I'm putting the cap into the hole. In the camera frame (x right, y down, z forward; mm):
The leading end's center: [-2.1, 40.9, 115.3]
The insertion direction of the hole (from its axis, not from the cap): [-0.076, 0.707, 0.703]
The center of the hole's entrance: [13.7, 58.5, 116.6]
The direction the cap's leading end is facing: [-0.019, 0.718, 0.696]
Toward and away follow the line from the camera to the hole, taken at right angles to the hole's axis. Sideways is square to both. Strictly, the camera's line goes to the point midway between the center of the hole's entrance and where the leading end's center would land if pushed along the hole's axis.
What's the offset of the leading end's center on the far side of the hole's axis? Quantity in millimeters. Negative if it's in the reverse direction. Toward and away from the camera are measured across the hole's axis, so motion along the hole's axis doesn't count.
6.1
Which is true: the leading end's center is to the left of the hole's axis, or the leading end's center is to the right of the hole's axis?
left
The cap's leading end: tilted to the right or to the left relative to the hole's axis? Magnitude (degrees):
right, 3°
